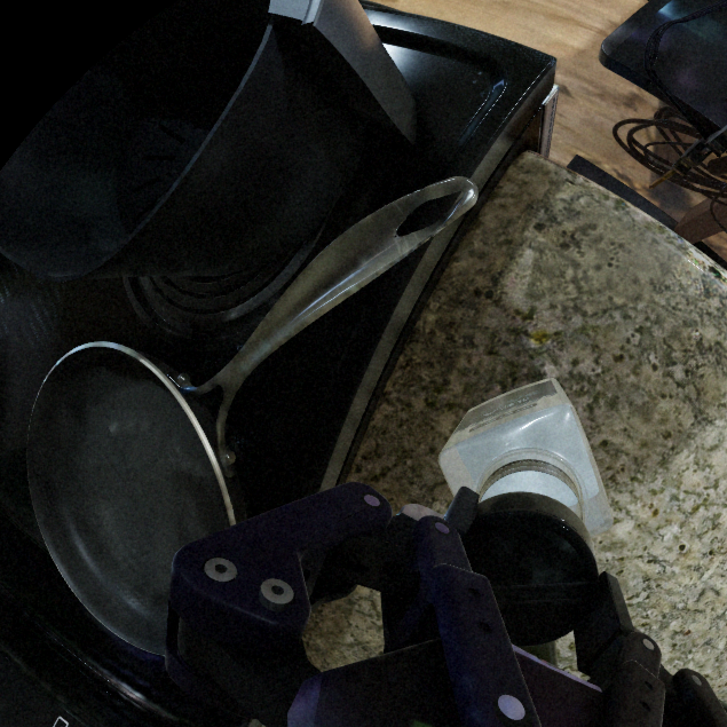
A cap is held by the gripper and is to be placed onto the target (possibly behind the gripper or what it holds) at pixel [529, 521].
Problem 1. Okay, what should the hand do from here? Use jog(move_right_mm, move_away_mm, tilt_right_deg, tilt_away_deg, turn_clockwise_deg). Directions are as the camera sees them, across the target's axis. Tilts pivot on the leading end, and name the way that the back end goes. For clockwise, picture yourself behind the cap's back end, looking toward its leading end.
jog(3.1, -2.7, 3, 0, 0)
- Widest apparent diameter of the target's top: 112 px
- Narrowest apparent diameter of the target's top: 102 px
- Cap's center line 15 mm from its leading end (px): (519, 579)
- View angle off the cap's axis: 29°
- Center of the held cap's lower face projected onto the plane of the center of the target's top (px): (522, 527)
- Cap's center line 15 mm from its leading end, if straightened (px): (521, 580)
